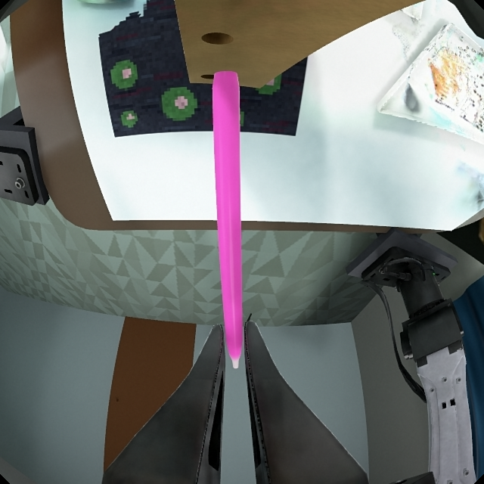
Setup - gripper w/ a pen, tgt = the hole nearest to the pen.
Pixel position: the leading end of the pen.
(225, 73)
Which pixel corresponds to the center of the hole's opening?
(217, 38)
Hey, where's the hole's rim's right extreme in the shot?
(233, 39)
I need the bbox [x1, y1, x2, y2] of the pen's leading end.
[213, 70, 237, 76]
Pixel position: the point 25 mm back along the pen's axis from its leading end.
(227, 161)
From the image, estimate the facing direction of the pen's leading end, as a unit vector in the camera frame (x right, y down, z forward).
[-0.01, -0.89, -0.46]
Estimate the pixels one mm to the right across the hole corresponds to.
3.7
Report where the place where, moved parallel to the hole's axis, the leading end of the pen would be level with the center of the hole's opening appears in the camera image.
(229, 39)
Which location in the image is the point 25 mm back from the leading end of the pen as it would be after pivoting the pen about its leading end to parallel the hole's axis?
(219, 161)
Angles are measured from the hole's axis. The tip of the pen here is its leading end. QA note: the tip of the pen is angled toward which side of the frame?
Left
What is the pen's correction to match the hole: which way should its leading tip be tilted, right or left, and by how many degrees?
Right, 5 degrees
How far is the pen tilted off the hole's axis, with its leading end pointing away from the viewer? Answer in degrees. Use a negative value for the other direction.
-1
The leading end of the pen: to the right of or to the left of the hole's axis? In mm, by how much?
Right, 3.1 mm
